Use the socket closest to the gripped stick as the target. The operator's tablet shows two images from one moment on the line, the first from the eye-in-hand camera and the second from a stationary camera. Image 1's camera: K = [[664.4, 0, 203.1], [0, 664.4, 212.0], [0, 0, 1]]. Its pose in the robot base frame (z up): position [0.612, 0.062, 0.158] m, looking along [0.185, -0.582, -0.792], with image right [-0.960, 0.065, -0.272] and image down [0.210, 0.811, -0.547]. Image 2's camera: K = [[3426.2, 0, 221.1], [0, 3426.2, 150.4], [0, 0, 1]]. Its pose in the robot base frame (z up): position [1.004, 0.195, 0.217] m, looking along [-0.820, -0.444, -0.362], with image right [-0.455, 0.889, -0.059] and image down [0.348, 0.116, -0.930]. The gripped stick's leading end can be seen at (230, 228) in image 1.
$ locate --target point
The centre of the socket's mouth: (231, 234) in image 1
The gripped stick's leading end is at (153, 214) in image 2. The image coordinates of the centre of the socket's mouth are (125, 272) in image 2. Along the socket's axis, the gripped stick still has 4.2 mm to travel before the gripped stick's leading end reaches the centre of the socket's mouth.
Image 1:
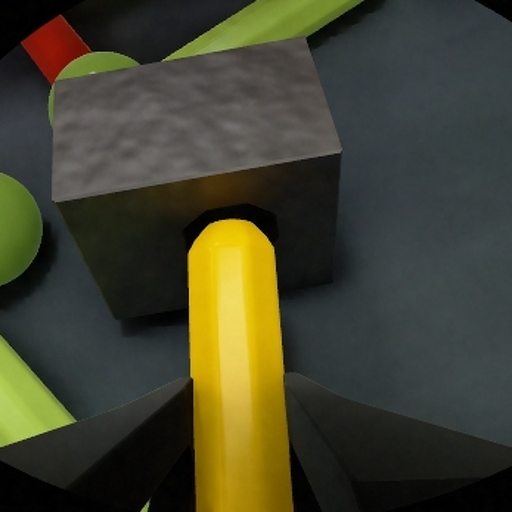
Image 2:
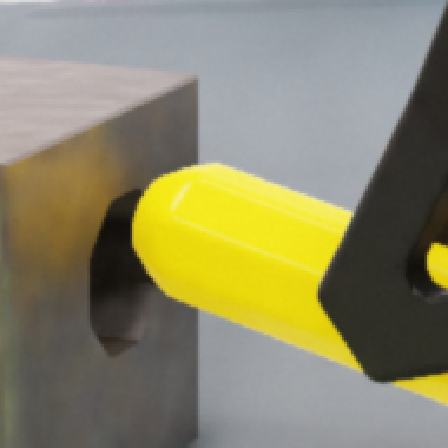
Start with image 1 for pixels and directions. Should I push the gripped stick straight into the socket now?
Not yet. Tilt the gripped stick's rear end 7° right and 11° toward the camera, pivoting on its leading end. Shift the gripped stick 9 mm away from the camera. Then guide it straight in.
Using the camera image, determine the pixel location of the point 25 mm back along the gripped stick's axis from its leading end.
(236, 345)
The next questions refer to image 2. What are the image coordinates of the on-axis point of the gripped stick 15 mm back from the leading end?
(247, 250)
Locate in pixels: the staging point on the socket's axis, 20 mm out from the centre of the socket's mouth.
(260, 289)
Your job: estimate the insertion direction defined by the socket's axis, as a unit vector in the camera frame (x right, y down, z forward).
[-0.91, -0.10, 0.40]
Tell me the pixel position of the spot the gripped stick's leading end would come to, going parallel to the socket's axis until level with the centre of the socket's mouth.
(125, 211)
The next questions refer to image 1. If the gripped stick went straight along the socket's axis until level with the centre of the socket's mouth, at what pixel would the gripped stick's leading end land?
(227, 213)
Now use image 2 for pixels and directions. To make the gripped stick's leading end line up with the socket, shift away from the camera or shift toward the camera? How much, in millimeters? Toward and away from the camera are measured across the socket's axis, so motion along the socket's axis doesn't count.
away, 2 mm
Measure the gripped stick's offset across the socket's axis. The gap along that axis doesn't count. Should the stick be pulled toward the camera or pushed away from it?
pushed
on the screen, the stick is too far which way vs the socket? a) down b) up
b
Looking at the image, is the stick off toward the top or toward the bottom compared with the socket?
It's off toward the top of the image.
